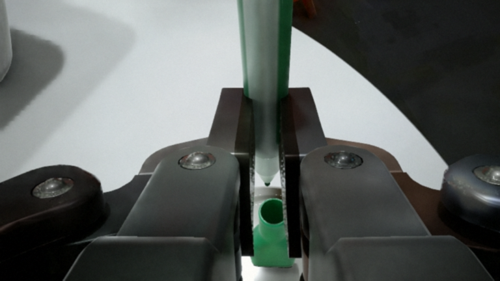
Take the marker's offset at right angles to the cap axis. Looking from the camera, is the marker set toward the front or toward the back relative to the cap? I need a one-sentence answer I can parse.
It is set toward the back.
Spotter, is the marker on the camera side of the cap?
No
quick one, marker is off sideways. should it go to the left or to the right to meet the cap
to the right
